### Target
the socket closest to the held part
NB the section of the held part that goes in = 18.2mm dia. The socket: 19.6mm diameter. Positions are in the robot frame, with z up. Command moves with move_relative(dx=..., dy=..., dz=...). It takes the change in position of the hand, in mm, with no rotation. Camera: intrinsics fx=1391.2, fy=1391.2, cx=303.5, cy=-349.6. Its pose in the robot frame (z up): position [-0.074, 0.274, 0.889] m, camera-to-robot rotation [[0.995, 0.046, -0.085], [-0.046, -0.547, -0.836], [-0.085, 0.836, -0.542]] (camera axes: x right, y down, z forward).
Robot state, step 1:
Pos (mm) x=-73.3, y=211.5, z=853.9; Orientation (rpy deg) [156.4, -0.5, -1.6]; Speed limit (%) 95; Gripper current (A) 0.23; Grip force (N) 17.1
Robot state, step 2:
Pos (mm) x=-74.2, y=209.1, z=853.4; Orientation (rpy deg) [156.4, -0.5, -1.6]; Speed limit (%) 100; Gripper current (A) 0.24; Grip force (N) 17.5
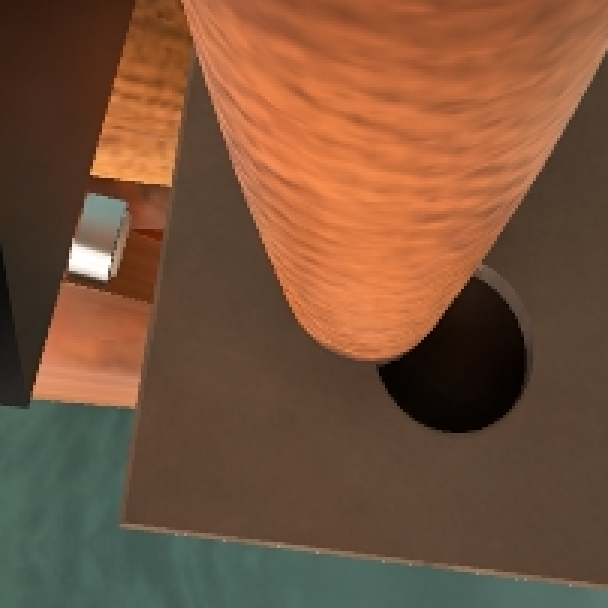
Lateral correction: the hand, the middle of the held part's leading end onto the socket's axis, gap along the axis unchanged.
move_relative(dx=11.0, dy=0.0, dz=4.4)

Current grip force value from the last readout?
17.5 N

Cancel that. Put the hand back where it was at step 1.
move_relative(dx=0.9, dy=2.4, dz=0.5)
